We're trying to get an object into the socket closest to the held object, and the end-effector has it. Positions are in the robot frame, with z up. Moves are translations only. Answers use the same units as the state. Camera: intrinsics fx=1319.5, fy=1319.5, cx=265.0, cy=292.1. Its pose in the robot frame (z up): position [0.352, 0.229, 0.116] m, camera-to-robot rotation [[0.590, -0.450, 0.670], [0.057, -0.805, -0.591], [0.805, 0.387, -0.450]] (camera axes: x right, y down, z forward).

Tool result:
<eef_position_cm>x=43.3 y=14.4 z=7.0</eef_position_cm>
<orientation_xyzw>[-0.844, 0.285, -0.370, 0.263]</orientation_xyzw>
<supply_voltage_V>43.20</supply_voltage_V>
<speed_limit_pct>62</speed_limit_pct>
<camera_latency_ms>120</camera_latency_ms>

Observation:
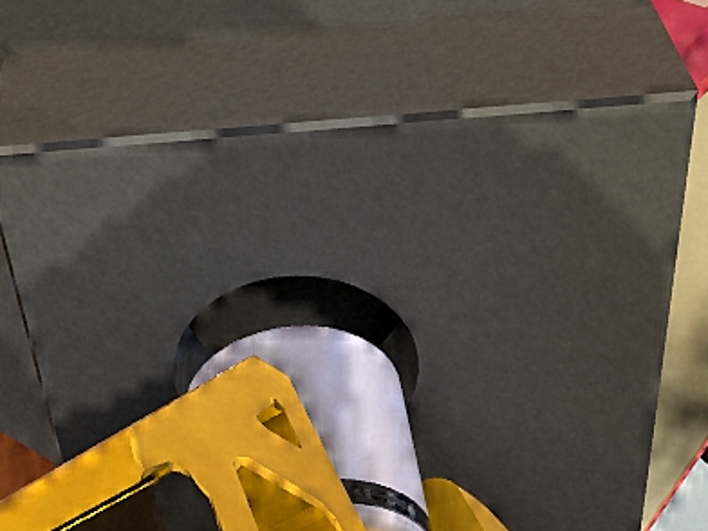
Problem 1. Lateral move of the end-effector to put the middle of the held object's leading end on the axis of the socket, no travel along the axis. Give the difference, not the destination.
x=0.0 y=-0.2 z=0.0
